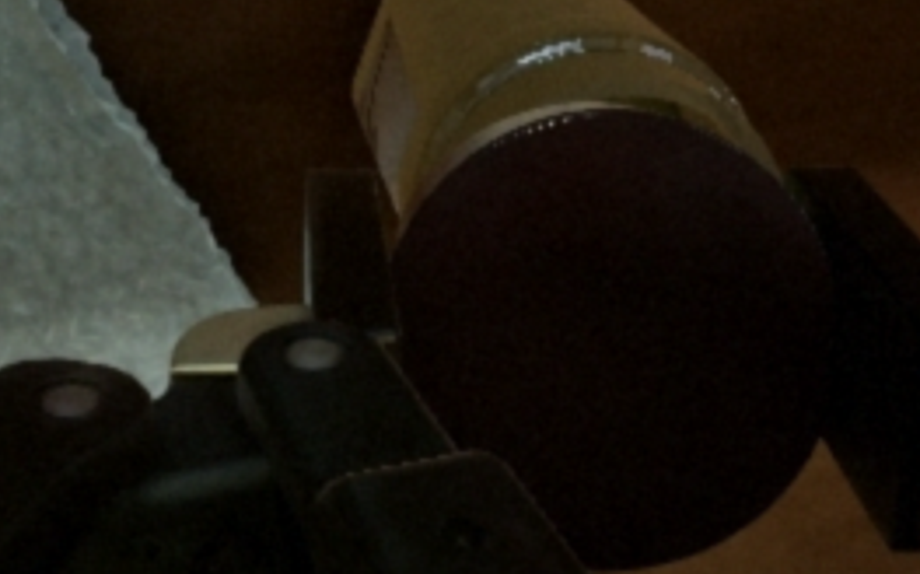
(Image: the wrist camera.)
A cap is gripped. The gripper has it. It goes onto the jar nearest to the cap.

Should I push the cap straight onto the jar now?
No. Tilt the cap's back end 4° to the right and 15° toward the bottom of the picture, pivoting on its leading end. Shift the cap 6.7 mm to the right and 2.5 mm toward the top of the picture. Then guide it straight on.
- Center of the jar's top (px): x=618, y=245
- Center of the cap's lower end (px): x=586, y=319
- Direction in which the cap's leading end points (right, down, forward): [0.01, -0.02, 1.00]
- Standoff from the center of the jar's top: 12.9 mm
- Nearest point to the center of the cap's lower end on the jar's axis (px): x=653, y=294
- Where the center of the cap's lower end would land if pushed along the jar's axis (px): x=556, y=268
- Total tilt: 16°
